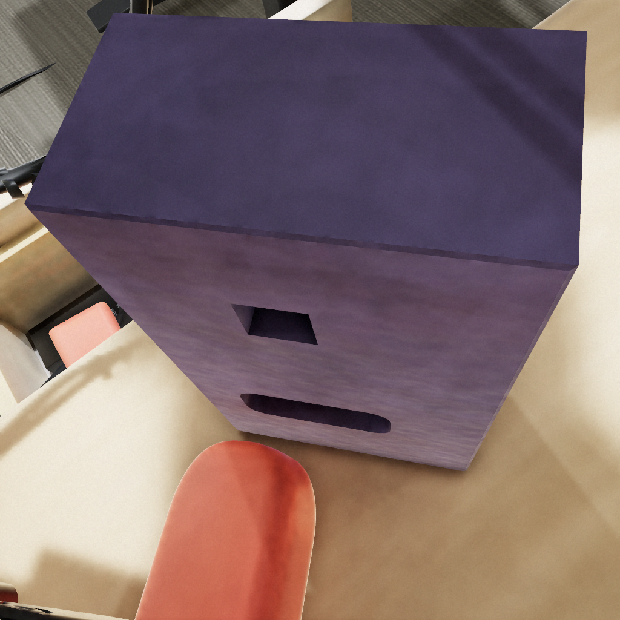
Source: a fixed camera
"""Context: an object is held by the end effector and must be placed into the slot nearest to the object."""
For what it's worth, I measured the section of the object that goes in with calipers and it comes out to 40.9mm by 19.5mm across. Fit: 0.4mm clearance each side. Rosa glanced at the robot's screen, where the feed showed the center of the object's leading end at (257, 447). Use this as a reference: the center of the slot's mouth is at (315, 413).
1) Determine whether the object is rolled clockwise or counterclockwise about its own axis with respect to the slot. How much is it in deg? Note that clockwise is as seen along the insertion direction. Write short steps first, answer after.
Across its leading end, its midline runs from (228, 444) to (288, 450)
Matched to the slot, that would run from (222, 440) to (293, 454)
So it's rolled about 23° counterclockwise
=> Counterclockwise, 23 degrees
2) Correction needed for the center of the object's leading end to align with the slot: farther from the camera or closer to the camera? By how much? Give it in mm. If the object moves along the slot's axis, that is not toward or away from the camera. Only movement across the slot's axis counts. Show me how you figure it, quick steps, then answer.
Leading end at (257, 447), slot at (315, 413)
Gap along the axis ≈ 11.6 mm
Pushed straight in, it lands at (267, 406)
Its miss has a component of 3.8 px farther from the camera
Scale that way ≈ 0.86 px/mm
Offset = 3.8 / 0.86 = 4.4 mm
=> Closer, 4.4 mm
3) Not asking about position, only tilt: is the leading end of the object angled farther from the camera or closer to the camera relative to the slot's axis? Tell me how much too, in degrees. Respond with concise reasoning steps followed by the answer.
If it were straight, the object would be seen about 80° from end-on
It's seen about 80° from end-on
Its back end leans 80 - 80 = 0°
=> 0 degrees
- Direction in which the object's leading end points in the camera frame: [0.20, -0.89, 0.40]
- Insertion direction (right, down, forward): [0.20, -0.90, 0.39]
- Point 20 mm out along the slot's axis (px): (300, 487)
